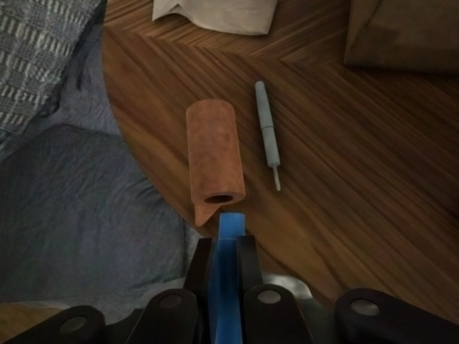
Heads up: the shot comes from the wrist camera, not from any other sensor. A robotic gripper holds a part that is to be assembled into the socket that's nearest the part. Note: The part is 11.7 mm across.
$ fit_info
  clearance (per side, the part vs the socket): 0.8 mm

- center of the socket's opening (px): x=218, y=199
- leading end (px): x=232, y=214
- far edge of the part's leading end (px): x=232, y=215
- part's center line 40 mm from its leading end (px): x=229, y=319
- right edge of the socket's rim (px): x=233, y=197
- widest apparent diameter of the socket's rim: 30 px
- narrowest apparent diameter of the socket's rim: 8 px
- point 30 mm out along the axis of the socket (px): x=226, y=271
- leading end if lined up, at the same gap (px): x=220, y=216
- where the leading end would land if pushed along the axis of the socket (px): x=230, y=196
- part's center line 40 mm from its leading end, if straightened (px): x=244, y=320
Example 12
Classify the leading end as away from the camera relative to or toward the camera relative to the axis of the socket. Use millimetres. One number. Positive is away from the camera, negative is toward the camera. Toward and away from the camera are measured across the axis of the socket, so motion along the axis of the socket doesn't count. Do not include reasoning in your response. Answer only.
-3.0
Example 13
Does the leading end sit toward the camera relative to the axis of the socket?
yes
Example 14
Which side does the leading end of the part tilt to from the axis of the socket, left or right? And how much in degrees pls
right, 8°
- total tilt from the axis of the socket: 9°
